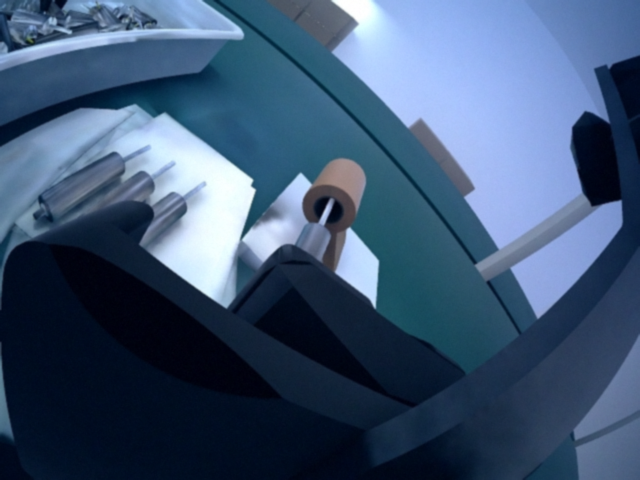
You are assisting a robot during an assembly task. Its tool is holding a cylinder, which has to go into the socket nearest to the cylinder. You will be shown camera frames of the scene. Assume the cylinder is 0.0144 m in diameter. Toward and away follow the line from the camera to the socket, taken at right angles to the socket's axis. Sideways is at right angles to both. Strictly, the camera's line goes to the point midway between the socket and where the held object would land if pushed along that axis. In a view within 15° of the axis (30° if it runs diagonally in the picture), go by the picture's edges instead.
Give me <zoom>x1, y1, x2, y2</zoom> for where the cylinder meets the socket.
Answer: <zoom>240, 140, 380, 280</zoom>
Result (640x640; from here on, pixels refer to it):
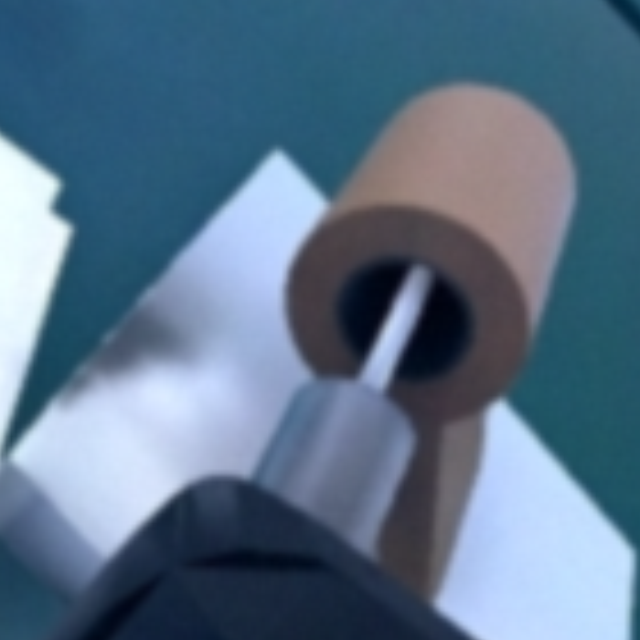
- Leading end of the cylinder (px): (423, 273)
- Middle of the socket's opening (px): (404, 320)
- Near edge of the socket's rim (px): (429, 271)
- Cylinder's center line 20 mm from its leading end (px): (372, 382)
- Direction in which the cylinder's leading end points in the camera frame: [0.32, -0.72, 0.61]
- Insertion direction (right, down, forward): [0.26, -0.56, 0.79]
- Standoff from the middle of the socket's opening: 1 mm
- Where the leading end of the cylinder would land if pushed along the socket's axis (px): (424, 270)
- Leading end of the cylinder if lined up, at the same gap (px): (403, 323)

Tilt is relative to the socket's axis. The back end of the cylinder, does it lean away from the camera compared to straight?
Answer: Yes

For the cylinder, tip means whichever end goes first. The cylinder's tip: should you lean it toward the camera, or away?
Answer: away

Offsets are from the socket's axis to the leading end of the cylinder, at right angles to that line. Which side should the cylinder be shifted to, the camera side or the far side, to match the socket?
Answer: The far side, 8 mm.

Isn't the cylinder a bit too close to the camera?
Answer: Yes
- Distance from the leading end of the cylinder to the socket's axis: 8 mm
